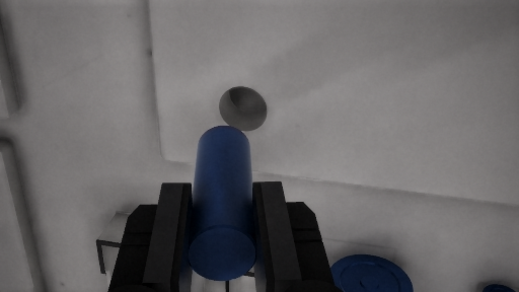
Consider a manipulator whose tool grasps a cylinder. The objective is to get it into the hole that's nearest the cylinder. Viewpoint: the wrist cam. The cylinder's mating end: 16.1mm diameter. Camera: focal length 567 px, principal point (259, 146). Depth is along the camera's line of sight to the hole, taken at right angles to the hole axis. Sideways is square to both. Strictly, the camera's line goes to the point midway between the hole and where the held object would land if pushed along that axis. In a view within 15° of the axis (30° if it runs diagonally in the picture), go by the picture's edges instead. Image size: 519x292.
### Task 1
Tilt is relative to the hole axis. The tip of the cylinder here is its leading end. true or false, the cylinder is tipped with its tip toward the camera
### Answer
false

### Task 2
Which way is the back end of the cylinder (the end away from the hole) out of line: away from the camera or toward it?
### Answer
Toward it

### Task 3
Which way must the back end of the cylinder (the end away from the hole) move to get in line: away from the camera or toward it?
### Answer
Away from the camera

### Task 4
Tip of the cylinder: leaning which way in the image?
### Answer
Left
